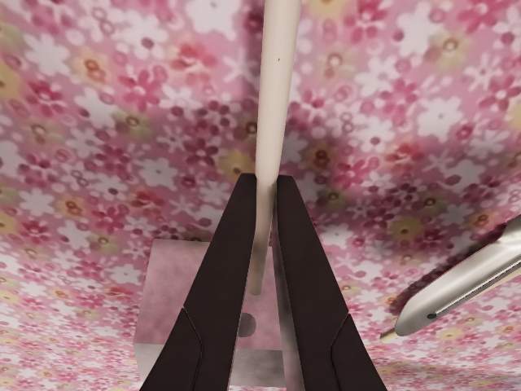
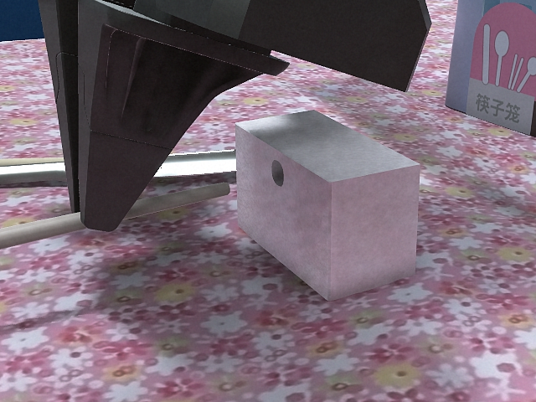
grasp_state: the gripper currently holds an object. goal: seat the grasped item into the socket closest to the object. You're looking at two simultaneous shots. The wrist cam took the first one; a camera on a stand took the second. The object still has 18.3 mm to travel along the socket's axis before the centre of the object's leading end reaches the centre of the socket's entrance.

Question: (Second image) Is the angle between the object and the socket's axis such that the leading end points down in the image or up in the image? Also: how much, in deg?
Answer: up, 1 degree

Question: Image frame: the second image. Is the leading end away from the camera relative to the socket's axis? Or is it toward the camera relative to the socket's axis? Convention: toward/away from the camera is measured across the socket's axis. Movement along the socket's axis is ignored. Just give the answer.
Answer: away

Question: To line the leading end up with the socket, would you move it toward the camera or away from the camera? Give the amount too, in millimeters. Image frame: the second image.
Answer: toward, 3.3 mm

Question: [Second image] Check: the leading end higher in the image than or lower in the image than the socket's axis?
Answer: lower

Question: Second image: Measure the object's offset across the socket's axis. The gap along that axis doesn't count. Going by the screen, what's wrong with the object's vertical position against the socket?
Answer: It's low

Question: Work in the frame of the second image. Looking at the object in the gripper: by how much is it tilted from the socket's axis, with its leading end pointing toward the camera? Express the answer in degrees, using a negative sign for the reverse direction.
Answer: -3

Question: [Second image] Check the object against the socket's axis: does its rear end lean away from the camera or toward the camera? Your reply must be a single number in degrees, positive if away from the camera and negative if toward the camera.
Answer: -3
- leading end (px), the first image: (255, 290)
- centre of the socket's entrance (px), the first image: (242, 324)
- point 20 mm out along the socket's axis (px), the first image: (248, 295)
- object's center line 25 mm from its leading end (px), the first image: (259, 244)
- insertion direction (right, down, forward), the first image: [-0.11, 0.66, 0.74]
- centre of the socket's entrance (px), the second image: (277, 173)
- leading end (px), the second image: (227, 188)
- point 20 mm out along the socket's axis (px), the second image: (225, 183)
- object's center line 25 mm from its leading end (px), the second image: (161, 202)
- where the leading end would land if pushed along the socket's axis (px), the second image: (274, 178)
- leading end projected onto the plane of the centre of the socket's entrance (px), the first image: (249, 317)

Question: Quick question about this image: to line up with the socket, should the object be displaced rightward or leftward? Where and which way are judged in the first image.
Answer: It should be displaced leftward.

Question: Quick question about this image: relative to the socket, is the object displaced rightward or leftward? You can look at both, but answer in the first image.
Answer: It's displaced rightward.
